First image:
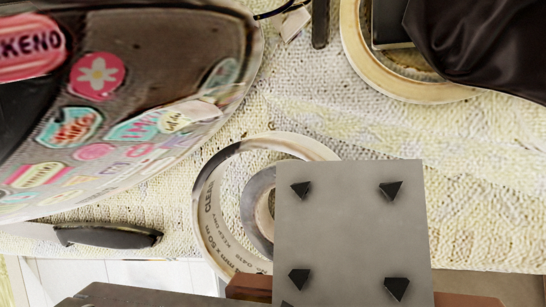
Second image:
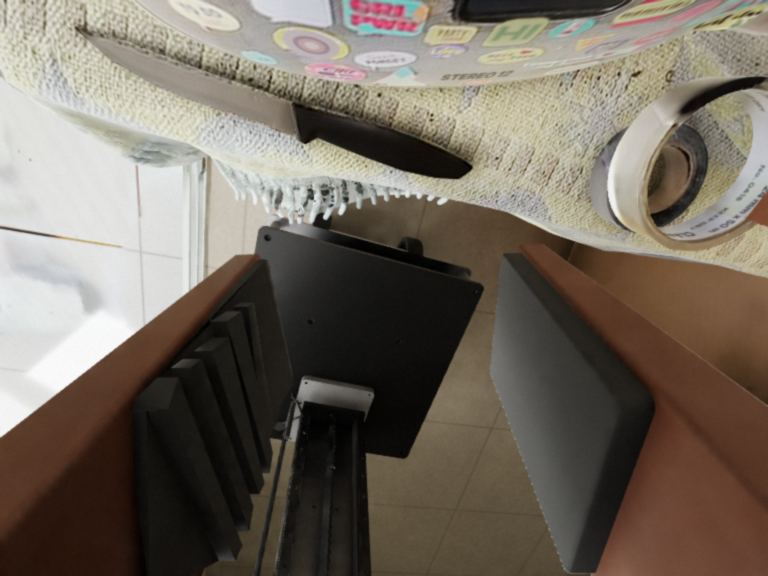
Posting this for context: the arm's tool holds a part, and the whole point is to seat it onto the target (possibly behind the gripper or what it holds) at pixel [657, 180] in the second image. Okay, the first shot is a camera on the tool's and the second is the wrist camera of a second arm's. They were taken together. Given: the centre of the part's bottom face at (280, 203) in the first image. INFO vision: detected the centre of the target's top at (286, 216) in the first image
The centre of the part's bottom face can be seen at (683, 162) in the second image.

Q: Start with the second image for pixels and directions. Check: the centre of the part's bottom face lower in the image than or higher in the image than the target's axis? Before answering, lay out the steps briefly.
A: Leading end at (683, 162), target at (657, 180)
Gap along the axis ≈ 12.0 mm
Pushed straight on, it lands at (668, 160)
Its miss has a component of 22.2 px up in the image
Scale that way ≈ 1.74 px/mm
Offset = 22.2 / 1.74 = 12.8 mm
Answer: Higher

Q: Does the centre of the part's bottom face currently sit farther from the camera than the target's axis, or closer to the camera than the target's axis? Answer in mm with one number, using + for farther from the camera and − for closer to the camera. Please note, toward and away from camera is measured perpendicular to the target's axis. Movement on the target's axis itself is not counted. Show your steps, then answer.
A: The second image: leading end at (683, 162), target at (657, 180)
The first image: leading end at (280, 203), target at (286, 216)
Let g be the gap along the axis, d the offset away from the second image's camera, and s the offset downward in the second image
s ≈ -12.8 mm
In the second image it looks 8.5 mm out along the axis: 0.66 g + 0.75 d + 0.02 s = 8.5
In the first image it looks -4.3 mm out along the axis: 0.42 g - 0.62 d + 0.66 s = -4.3
Solving: g = 11.8 mm, d = 1.3 mm
Answer: +1.3

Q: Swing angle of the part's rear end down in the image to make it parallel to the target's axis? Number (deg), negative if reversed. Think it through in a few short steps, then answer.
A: Leading end at (683, 162)
20 mm back along its center line: (711, 168)
If it were straight, that would be at (712, 166)
The difference has a component of 2.2 px down in the image
At about 2.04 px/mm, that's 2.2 / 2.04 = 1.1 mm
Its rear end leans asin(1.1 / 20) = 3° that way, so its leading end points up in the image
Answer: -3
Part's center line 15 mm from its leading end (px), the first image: (273, 213)
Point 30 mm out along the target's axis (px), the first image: (274, 235)
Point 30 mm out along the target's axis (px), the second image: (696, 188)
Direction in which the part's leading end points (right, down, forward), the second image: [-0.08, -0.47, 0.88]
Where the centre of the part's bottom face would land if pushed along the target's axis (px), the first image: (284, 198)

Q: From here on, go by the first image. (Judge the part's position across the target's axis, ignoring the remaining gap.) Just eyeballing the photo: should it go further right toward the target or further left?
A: It should go further right.

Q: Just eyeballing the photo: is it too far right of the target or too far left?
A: It's too far left.
